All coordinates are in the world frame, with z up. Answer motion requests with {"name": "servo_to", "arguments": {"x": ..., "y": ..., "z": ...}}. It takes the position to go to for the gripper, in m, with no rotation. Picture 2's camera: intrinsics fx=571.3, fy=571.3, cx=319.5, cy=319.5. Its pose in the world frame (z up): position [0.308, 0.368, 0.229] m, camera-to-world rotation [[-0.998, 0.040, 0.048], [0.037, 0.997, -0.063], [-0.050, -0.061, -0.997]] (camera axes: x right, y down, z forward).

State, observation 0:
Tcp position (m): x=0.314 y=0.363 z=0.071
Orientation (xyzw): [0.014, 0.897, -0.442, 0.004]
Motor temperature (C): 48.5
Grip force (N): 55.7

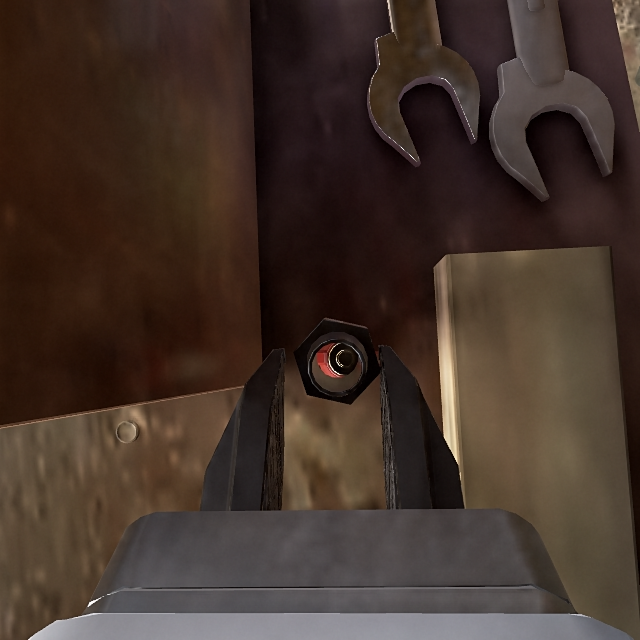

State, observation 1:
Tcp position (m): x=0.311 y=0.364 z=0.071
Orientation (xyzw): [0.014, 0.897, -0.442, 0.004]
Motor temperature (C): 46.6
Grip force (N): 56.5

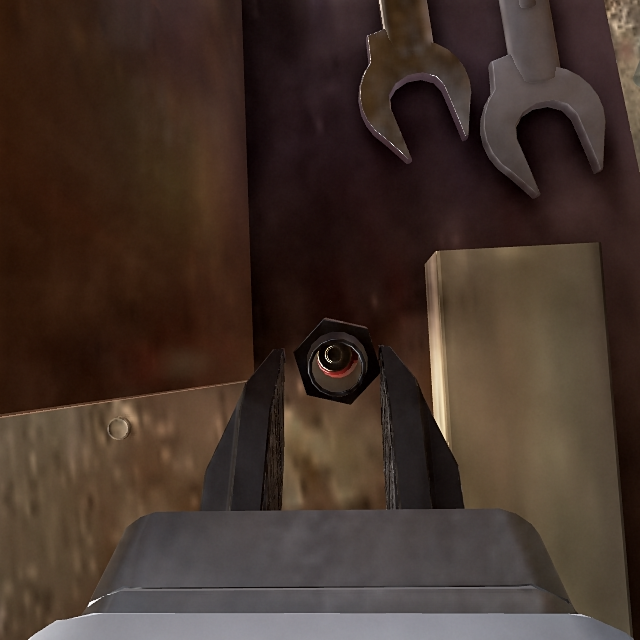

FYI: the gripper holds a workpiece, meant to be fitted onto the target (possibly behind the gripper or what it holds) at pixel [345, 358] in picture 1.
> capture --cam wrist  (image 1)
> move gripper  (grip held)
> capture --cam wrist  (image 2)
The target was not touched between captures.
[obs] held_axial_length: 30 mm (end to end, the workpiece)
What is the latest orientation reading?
[0.014, 0.897, -0.442, 0.004]
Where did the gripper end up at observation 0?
x=0.314 y=0.363 z=0.071
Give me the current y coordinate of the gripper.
0.364 m
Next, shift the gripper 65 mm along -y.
{"name": "servo_to", "arguments": {"x": 0.311, "y": 0.299, "z": 0.071}}
